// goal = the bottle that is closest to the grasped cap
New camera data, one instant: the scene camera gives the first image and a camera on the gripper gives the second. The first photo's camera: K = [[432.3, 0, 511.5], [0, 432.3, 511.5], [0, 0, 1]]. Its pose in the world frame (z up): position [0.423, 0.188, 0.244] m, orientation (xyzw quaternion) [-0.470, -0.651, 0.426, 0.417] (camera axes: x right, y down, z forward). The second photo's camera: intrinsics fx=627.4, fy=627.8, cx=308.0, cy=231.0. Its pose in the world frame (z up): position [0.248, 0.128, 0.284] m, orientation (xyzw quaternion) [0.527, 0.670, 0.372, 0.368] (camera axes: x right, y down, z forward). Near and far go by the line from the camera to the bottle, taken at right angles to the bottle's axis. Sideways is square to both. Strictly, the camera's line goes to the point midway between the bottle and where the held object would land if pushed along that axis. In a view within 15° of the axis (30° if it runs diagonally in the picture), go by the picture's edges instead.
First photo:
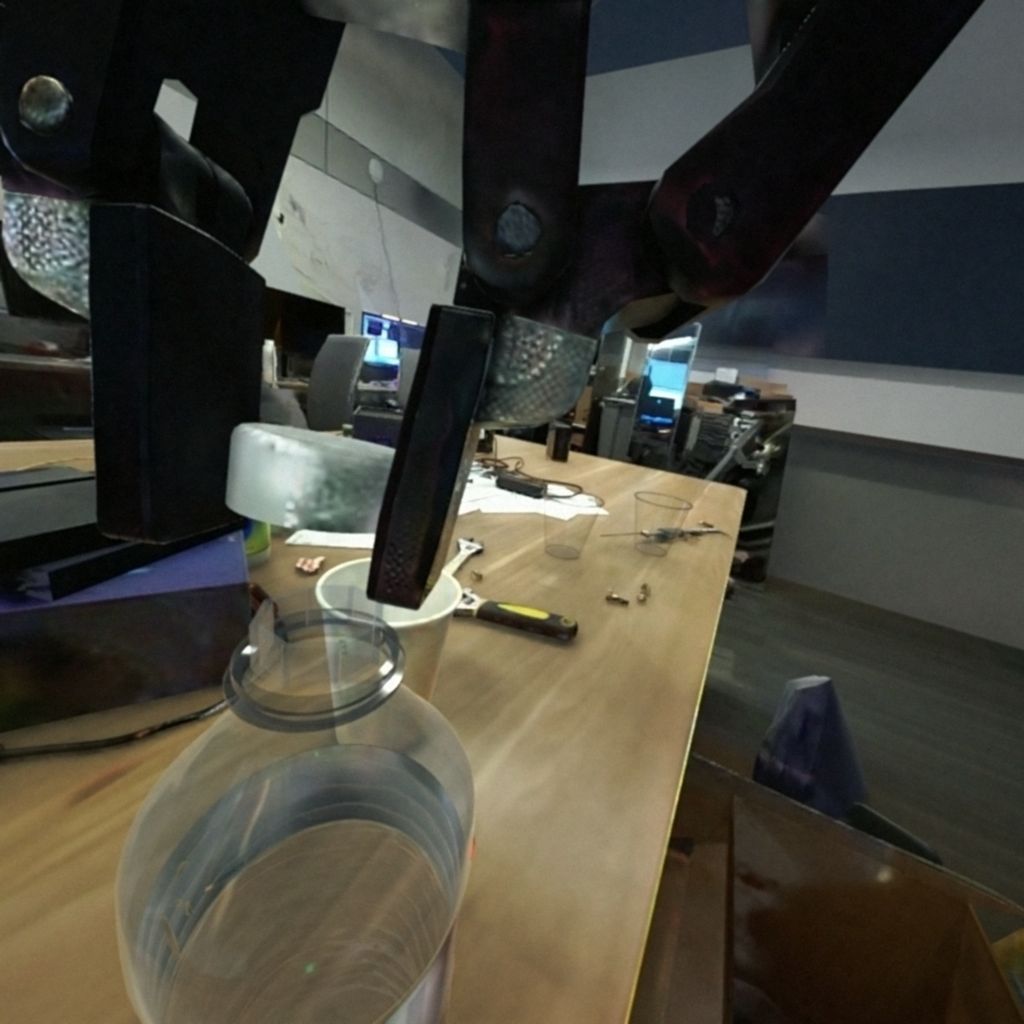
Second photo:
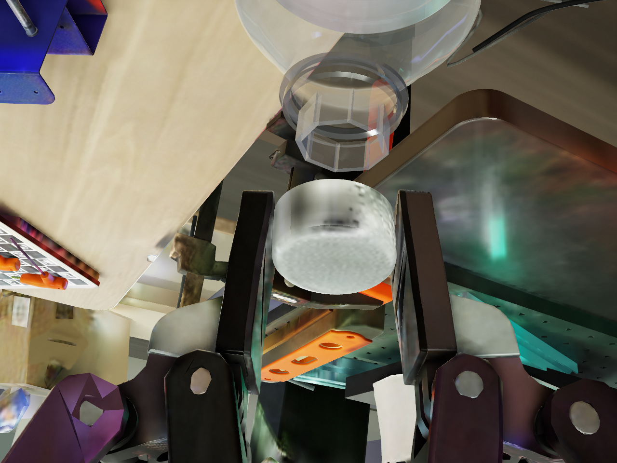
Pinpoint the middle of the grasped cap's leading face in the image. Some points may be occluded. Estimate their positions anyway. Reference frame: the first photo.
(321, 510)
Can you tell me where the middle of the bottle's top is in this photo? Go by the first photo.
(322, 612)
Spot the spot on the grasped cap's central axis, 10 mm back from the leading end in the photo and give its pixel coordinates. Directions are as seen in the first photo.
(331, 447)
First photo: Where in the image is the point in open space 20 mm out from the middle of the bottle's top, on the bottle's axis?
(324, 500)
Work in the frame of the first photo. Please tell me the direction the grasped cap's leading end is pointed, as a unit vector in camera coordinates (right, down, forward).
[-0.21, 0.97, 0.15]
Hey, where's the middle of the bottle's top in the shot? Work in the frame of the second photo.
(341, 147)
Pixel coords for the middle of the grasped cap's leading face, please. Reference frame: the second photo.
(333, 218)
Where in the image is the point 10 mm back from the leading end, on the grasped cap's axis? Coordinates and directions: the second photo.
(333, 258)
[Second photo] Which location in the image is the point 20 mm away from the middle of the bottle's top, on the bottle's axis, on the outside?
(334, 225)
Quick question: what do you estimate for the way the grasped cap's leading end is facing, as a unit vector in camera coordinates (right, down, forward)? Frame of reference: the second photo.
[0.03, -0.82, 0.58]
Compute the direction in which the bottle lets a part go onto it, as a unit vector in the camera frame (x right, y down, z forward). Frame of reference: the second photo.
[0.10, -0.89, 0.45]
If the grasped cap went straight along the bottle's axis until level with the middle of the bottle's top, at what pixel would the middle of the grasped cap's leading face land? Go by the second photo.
(340, 147)
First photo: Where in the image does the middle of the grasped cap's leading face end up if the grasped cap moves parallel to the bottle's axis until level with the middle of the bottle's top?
(320, 612)
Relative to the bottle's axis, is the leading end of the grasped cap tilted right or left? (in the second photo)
Left
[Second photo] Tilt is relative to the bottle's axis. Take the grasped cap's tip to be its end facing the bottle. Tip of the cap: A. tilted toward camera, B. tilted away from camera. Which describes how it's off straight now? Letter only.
B
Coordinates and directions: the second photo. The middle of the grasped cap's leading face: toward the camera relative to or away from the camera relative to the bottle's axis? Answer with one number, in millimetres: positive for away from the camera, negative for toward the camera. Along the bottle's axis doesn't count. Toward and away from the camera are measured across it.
0
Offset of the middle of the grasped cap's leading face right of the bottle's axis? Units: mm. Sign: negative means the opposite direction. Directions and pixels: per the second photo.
0
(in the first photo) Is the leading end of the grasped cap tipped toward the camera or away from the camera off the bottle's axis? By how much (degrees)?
5.9° toward
